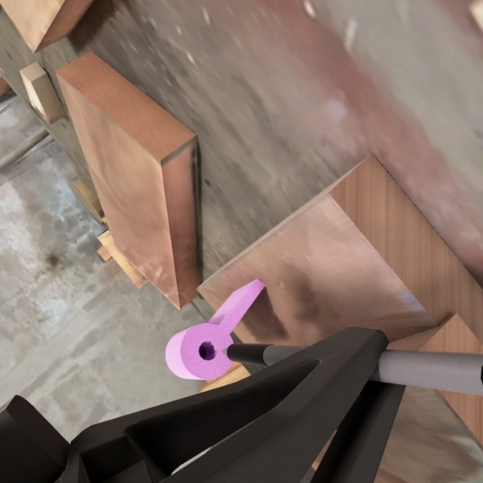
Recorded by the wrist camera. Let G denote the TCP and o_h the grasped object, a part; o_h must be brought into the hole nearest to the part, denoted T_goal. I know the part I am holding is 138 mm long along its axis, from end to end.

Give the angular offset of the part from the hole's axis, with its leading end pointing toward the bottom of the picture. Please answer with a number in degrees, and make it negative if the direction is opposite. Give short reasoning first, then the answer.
Leading end at (222, 351)
50 mm back along its center line: (280, 356)
If it were straight, that would be at (266, 343)
The difference has a component of 15.0 px toward the bottom of the picture
At about 3.11 px/mm, that's 15.0 / 3.11 = 4.8 mm
Its rear end leans asin(4.8 / 50) = 6° that way, so its leading end points toward the top of the picture
Answer: -6
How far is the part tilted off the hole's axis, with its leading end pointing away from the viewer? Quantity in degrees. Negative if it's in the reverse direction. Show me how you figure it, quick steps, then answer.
Leading end at (222, 351)
50 mm back along its center line: (280, 356)
If it were straight, that would be at (266, 343)
The difference has a component of 11.5 px away from the viewer
At about 2.85 px/mm, that's 11.5 / 2.85 = 4.0 mm
Its rear end leans asin(4.0 / 50) = 5° that way, so its leading end points toward the viewer
Answer: -5
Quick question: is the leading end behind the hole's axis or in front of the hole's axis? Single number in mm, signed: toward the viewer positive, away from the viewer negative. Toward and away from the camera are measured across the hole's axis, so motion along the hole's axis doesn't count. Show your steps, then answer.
Leading end at (222, 351), hole at (208, 350)
Gap along the axis ≈ 19.1 mm
Pushed straight in, it lands at (210, 353)
Its miss has a component of 1.8 px away from the viewer
Scale that way ≈ 2.07 px/mm
Offset = 1.8 / 2.07 = 0.9 mm
Answer: -0.9
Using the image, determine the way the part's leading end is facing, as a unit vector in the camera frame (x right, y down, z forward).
[-0.39, 0.07, 0.92]
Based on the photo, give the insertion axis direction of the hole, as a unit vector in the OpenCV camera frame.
[-0.30, 0.15, 0.94]
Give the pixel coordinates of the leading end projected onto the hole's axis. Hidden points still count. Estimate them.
(219, 348)
